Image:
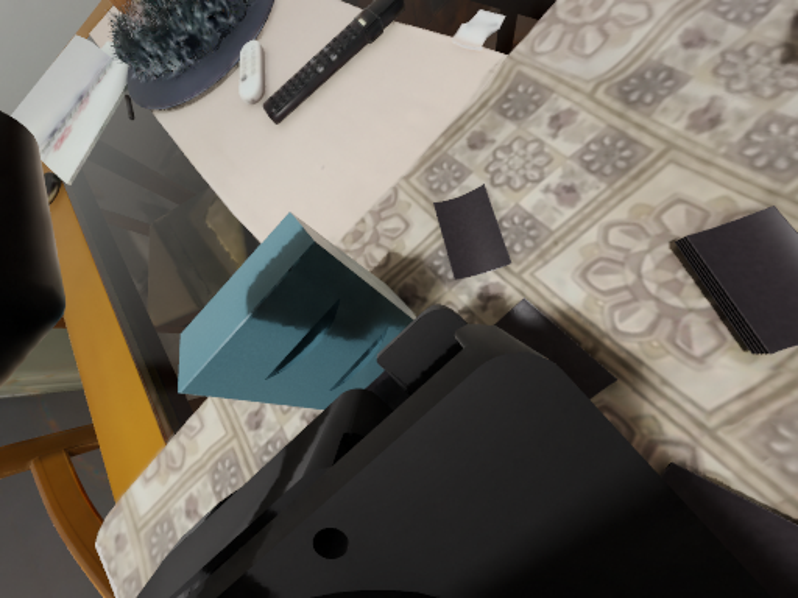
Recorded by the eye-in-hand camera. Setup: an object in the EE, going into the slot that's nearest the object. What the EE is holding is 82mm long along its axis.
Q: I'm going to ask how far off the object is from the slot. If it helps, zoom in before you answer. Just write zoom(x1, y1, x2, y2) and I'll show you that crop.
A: zoom(300, 270, 470, 440)
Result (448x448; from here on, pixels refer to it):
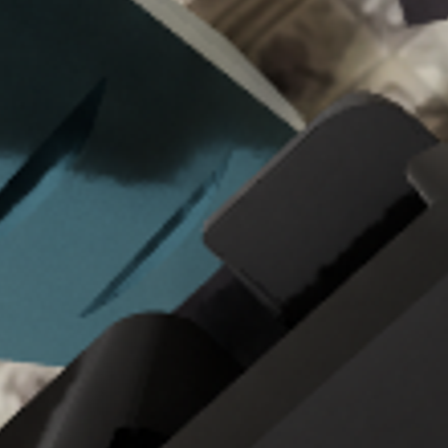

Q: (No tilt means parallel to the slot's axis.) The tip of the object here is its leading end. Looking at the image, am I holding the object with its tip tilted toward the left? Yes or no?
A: Yes

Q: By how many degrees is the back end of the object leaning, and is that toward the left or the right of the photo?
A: 2°, toward the right.

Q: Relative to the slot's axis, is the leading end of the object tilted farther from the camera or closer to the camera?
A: Closer

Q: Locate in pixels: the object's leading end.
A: [219, 259]

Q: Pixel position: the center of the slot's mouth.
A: [164, 242]

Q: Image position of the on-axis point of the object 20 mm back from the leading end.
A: [273, 331]

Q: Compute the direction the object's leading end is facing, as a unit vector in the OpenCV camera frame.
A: [-0.60, -0.59, 0.55]

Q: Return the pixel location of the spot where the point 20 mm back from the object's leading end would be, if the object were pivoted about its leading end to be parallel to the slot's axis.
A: [268, 330]

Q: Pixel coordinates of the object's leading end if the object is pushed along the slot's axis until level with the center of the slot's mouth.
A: [191, 219]
